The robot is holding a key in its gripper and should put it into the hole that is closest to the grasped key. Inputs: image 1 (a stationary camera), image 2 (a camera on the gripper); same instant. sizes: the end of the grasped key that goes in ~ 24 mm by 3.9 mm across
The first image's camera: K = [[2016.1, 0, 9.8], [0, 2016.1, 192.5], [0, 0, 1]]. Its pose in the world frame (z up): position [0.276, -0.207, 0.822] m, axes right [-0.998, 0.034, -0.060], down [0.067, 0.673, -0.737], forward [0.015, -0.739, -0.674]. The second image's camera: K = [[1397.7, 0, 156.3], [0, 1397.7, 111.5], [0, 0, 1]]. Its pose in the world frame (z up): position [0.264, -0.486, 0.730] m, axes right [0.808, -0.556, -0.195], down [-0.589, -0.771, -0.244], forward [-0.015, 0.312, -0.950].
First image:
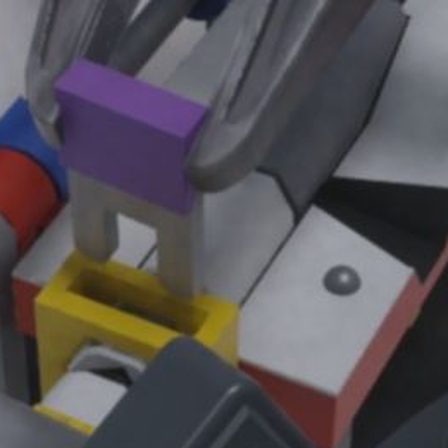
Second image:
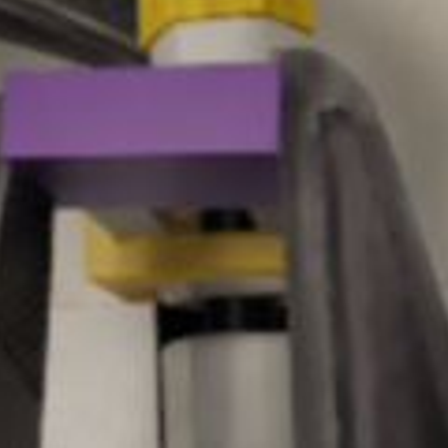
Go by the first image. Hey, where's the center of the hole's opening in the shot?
(137, 301)

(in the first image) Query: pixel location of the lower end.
(139, 276)

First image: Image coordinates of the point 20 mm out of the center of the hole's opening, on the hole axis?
(134, 216)

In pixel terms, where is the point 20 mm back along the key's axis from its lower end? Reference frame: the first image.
(135, 195)

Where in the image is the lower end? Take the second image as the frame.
(223, 226)

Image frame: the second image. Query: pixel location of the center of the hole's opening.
(219, 210)

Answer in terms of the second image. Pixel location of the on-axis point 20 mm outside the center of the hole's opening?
(189, 174)

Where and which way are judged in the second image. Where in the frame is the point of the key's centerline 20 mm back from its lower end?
(189, 179)

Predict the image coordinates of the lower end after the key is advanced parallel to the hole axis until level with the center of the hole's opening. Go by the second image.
(228, 231)

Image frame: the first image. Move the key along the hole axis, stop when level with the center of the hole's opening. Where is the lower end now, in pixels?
(139, 290)

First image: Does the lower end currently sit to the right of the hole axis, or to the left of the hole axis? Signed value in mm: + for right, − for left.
0.4

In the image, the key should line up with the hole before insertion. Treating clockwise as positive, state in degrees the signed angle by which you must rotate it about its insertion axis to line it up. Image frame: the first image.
-3°

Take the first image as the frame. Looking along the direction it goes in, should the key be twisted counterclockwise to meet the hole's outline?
Yes.

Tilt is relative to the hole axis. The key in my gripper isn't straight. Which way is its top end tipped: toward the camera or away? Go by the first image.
Toward the camera.

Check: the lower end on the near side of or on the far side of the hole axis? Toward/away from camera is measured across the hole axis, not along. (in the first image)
far side

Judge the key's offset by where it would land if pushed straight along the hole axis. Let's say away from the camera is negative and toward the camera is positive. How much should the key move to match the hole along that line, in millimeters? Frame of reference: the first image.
+2.6 mm

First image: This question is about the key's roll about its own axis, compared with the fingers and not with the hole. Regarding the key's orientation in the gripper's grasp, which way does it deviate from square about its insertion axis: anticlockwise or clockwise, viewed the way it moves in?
Clockwise

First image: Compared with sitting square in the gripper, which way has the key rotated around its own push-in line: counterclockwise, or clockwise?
It has rotated clockwise, by 6 degrees.
